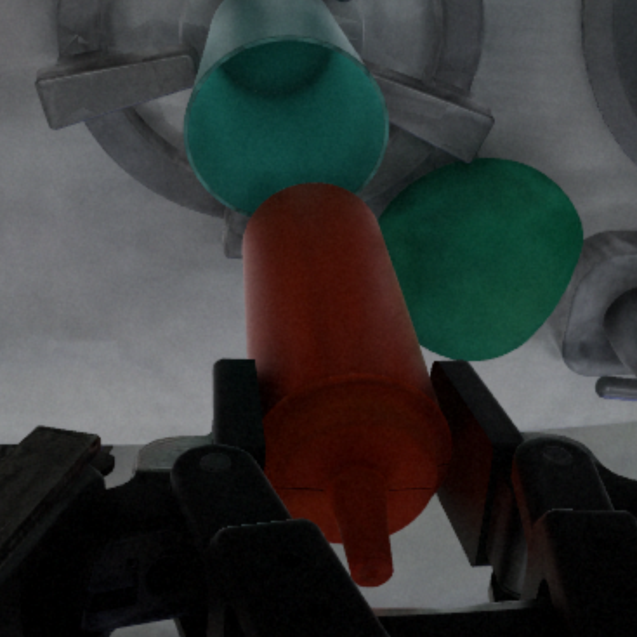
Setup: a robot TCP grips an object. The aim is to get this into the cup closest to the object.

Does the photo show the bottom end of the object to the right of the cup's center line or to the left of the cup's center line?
right

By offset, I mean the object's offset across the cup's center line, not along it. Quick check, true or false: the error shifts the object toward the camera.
False

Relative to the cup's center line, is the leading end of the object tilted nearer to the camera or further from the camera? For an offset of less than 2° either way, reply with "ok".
further

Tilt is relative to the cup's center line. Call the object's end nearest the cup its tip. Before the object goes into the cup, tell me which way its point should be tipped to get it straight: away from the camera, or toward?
Toward

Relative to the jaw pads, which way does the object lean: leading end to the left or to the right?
right
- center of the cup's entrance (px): (286, 133)
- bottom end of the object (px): (312, 246)
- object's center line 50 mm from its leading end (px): (332, 353)
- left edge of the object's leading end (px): (242, 257)
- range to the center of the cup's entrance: 22.0 cm
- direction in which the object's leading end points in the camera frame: [0.01, -0.42, 0.91]
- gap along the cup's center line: 0.0024 m
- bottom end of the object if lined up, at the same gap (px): (287, 138)
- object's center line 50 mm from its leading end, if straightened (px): (331, 376)
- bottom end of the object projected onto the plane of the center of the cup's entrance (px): (311, 241)
